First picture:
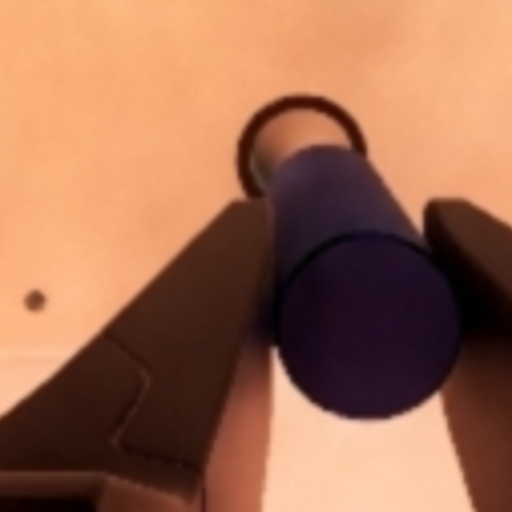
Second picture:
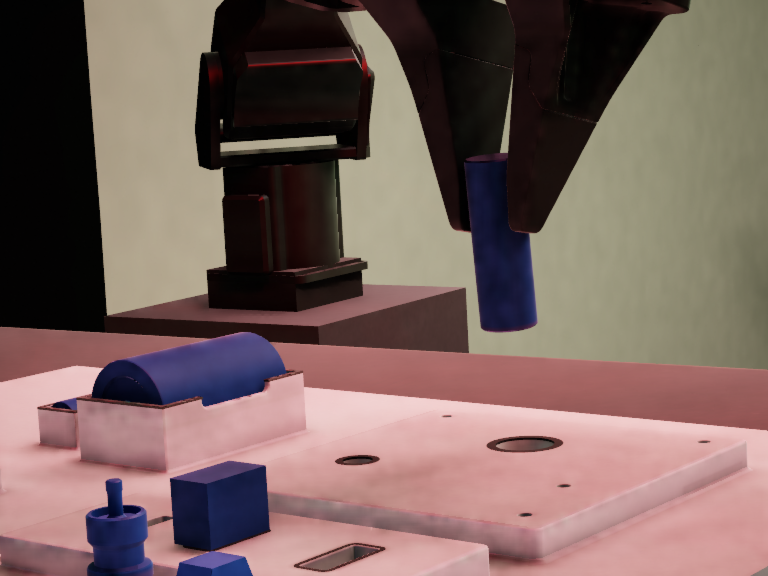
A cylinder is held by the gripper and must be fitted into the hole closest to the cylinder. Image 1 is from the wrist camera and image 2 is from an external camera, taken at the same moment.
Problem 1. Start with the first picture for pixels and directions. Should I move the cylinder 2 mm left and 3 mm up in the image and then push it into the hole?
Not yet. That move goes the wrong way. Swing the cylinder's rear end 4° down in the image, pivoting on its leading end. Shift the cylinder 2 mm left and 3 mm down in the image. Then push it straight in.
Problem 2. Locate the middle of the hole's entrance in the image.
(302, 160)
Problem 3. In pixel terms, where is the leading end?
(325, 204)
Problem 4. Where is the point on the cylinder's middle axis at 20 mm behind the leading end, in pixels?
(339, 242)
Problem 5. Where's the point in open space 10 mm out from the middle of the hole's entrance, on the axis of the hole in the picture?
(304, 175)
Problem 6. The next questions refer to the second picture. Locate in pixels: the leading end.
(509, 326)
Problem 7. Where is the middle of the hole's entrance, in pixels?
(524, 443)
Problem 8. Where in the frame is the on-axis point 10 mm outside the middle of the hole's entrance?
(523, 409)
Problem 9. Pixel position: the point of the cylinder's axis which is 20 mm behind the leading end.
(502, 257)
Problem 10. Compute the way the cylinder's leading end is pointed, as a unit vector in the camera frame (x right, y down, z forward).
[0.11, 0.98, 0.18]
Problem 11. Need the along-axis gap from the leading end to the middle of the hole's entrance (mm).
35
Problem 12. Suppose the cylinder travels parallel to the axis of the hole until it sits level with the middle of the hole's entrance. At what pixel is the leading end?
(514, 445)
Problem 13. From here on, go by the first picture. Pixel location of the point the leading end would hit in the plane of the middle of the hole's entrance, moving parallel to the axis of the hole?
(311, 144)
